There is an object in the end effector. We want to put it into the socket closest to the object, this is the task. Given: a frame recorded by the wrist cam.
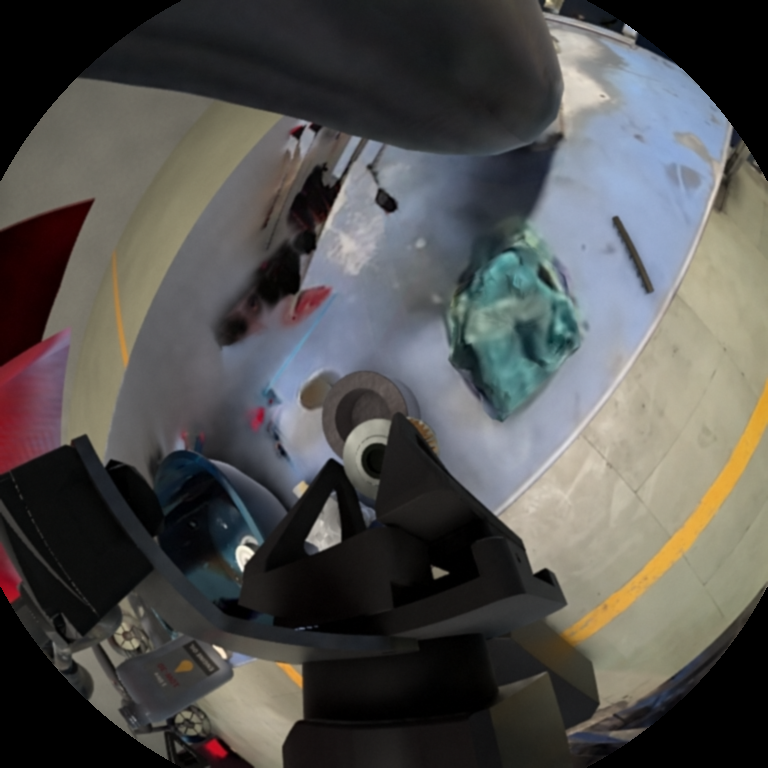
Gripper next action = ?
Shift the object 25.9 mm toward the top of the picture and 30.6 mm away from the viewer. Then guide it straight in.
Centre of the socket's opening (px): (361, 419)
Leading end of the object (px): (407, 449)
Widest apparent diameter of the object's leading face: 65 px
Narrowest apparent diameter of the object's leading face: 61 px
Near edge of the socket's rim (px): (390, 413)
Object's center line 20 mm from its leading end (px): (397, 453)
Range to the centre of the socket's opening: 21.2 cm
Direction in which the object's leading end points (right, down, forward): [0.38, 0.08, 0.92]
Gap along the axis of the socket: 2.2 mm
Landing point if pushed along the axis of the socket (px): (408, 449)
